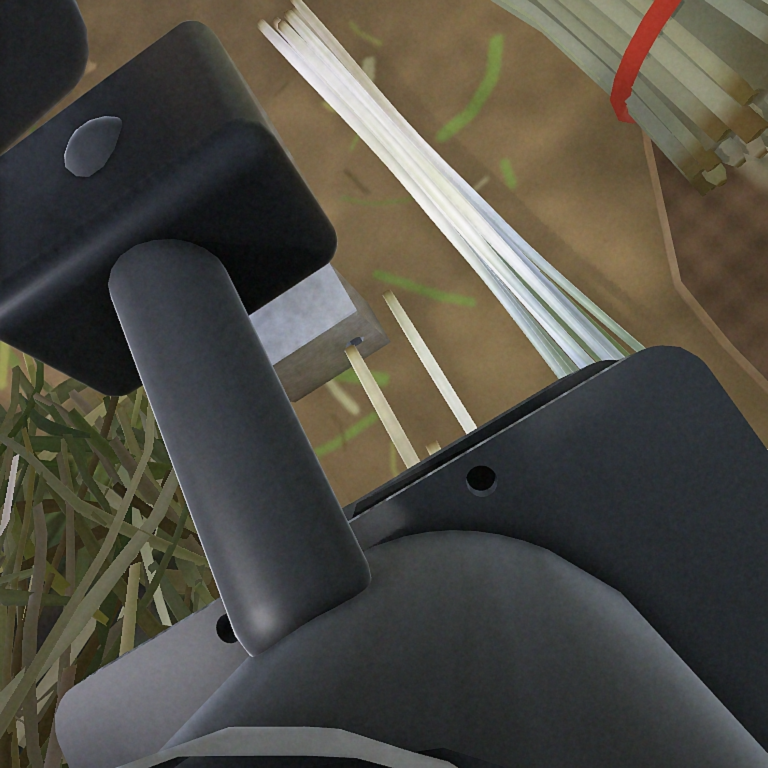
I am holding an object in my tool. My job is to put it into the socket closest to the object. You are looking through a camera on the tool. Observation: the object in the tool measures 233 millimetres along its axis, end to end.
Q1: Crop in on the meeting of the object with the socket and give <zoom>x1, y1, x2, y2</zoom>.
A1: <zoom>300, 320, 400, 420</zoom>
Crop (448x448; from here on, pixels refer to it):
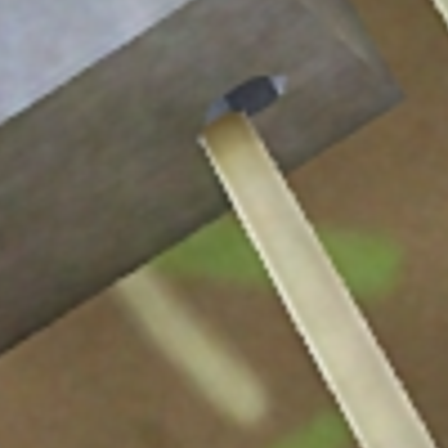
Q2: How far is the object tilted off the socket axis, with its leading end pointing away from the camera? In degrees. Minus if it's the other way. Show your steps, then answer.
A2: If it were straight, the object would be seen about 70° from end-on
It's seen about 71° from end-on
Its back end leans 71 - 70 = 1° further from the camera, so its leading end points nearer to the camera
Answer: -1
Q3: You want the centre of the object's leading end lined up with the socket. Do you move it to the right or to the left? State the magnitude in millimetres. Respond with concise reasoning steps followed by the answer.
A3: Leading end at (221, 124), socket at (246, 100)
Gap along the axis ≈ 2.3 mm
Pushed straight in, it lands at (207, 100)
Its miss has a component of 33.5 px to the left
Scale that way ≈ 12.48 px/mm
Offset = 33.5 / 12.48 = 2.7 mm
Answer: Right, 2.7 mm
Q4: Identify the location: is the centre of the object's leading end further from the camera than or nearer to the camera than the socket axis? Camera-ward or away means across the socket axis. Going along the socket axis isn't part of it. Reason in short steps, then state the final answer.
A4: Leading end at (221, 124), socket at (246, 100)
Gap along the axis ≈ 2.3 mm
Pushed straight in, it lands at (207, 100)
Its miss has a component of 19.6 px nearer to the camera
Scale that way ≈ 4.39 px/mm
Offset = 19.6 / 4.39 = 4.5 mm
Answer: Nearer
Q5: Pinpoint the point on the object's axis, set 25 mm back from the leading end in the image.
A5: (375, 393)
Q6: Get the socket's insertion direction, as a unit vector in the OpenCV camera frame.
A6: [-0.48, -0.84, 0.25]
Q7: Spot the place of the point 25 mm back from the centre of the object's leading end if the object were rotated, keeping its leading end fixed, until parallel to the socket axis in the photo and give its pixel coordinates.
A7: (372, 394)
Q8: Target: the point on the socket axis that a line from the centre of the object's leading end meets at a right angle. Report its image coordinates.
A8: (259, 124)
